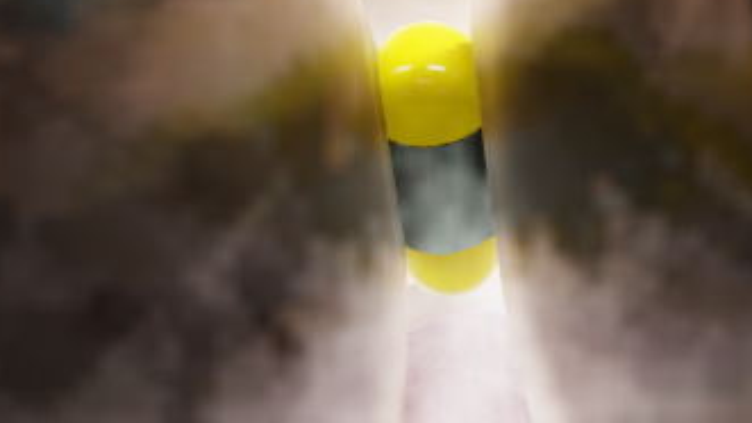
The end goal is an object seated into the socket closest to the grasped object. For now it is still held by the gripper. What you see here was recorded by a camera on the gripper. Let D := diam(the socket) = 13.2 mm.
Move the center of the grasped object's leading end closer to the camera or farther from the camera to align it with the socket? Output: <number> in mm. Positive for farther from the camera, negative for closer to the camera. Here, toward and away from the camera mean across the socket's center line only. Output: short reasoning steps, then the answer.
Leading end at [455, 282], socket at [470, 374]
Gap along the axis ≈ 6.1 mm
Pushed straight in, it lands at [463, 342]
Its miss has a component of 32.7 px farther from the camera
Scale that way ≈ 9.83 px/mm
Offset = 32.7 / 9.83 = 3.3 mm
=> -3.3
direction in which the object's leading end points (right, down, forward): [0.11, 0.86, 0.49]
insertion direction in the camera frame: [0.10, 0.86, 0.50]
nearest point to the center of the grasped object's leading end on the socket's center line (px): [463, 313]
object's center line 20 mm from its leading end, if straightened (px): [427, 54]
